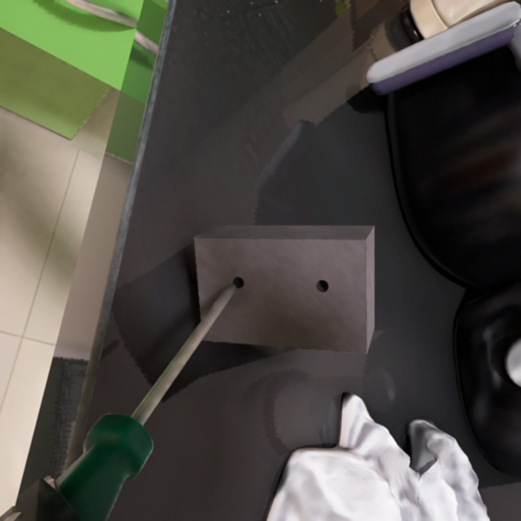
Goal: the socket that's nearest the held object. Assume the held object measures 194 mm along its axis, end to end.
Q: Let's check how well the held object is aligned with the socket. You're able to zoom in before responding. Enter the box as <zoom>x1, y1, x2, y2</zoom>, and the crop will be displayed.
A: <zoom>190, 240, 290, 340</zoom>
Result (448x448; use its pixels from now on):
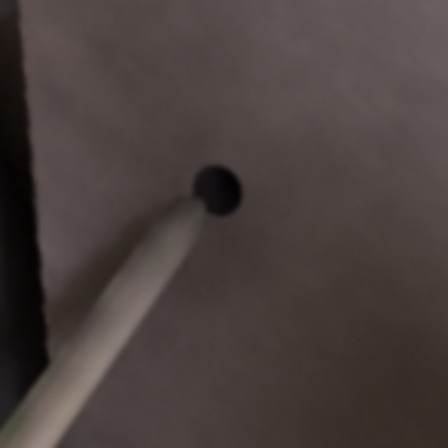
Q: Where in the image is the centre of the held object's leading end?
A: (193, 207)
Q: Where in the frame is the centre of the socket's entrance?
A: (217, 190)
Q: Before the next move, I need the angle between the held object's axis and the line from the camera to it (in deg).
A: 33.2
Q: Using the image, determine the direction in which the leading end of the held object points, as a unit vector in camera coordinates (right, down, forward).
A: [0.27, -0.40, 0.88]
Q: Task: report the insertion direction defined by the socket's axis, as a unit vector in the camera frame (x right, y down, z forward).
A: [0.31, -0.24, 0.92]
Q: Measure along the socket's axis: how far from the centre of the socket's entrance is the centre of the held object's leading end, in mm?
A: 7 mm
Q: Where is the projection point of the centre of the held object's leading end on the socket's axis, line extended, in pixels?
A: (194, 209)
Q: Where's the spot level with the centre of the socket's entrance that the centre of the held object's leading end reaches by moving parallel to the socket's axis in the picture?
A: (216, 189)
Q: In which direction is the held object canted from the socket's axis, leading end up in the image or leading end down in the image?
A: up
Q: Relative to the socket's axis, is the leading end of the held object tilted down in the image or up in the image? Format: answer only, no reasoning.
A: up
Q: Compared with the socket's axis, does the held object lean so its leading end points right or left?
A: left
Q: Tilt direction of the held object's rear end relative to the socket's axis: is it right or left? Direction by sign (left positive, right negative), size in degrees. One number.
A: -2.6
